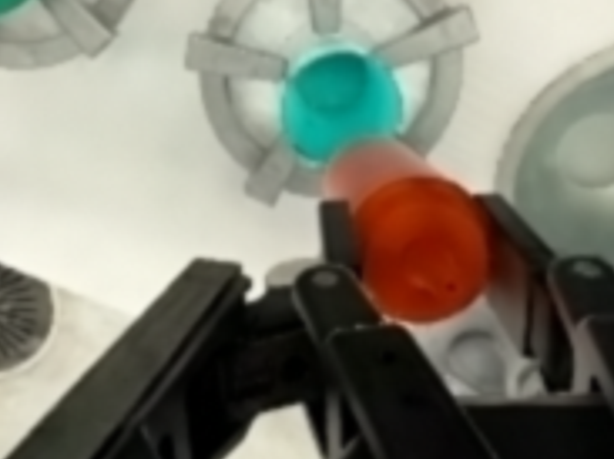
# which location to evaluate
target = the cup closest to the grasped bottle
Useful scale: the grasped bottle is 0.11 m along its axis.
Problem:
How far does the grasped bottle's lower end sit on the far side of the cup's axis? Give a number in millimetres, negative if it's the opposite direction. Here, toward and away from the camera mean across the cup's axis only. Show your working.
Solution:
Leading end at (372, 182), cup at (341, 110)
Gap along the axis ≈ 33.2 mm
Pushed straight in, it lands at (362, 152)
Its miss has a component of 46.2 px away from the camera
Scale that way ≈ 2.38 px/mm
Offset = 46.2 / 2.38 = 19.4 mm
Answer: 19.4
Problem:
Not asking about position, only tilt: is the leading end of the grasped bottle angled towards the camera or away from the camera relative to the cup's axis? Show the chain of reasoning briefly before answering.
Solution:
Leading end at (372, 182)
50 mm back along its center line: (390, 225)
If it were straight, that would be at (395, 245)
The difference has a component of 20.3 px towards the camera
At about 3.22 px/mm, that's 20.3 / 3.22 = 6.3 mm
Its tail end leans asin(6.3 / 50) = 7° that way, so its leading end points away from the camera
Answer: Away
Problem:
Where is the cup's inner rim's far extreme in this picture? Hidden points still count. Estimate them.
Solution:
(359, 162)
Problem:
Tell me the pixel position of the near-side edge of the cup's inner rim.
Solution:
(323, 56)
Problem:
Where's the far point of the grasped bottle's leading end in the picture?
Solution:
(388, 227)
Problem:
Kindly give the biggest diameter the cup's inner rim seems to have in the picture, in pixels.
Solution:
117
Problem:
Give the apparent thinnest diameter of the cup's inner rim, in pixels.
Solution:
110
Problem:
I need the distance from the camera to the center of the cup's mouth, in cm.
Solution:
26.6 cm
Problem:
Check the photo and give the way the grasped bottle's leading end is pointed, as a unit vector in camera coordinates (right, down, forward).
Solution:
[0.07, -0.17, 0.98]
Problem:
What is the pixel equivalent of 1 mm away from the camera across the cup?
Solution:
2.4
